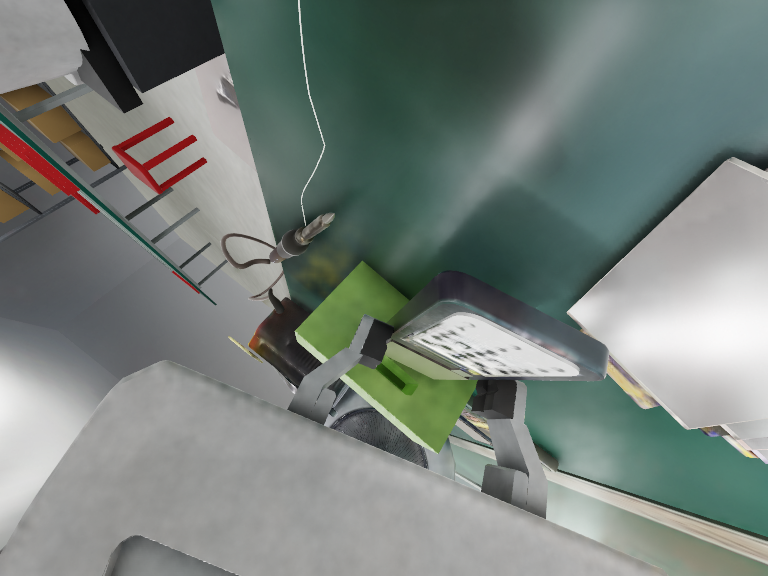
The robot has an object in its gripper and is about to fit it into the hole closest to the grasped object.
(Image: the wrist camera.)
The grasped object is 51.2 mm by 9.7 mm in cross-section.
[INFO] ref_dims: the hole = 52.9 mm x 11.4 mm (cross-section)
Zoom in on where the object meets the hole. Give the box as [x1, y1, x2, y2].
[310, 170, 640, 500]
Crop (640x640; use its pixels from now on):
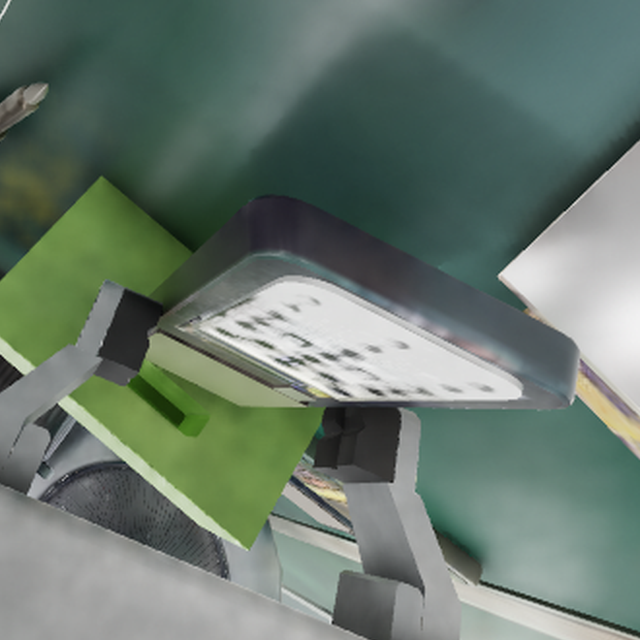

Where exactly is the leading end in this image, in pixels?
(181, 363)

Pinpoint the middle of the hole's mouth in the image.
(144, 378)

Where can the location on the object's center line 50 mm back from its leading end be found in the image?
(228, 351)

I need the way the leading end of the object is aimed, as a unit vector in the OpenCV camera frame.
[-0.18, 0.30, 0.94]

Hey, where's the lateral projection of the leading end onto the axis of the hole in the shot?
(146, 378)

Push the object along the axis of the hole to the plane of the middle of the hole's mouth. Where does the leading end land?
(179, 364)

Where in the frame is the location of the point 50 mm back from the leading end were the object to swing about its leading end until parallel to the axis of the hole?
(238, 346)

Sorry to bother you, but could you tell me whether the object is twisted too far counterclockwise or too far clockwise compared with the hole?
Counterclockwise

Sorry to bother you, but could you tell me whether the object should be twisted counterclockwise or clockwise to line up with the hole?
Clockwise

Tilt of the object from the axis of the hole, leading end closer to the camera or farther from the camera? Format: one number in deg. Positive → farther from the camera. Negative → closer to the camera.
+4

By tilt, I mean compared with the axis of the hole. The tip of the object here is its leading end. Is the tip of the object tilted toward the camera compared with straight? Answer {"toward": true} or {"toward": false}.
{"toward": false}

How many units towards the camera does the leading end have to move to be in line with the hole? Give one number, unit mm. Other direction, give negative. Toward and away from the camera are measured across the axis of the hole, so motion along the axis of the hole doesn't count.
+14
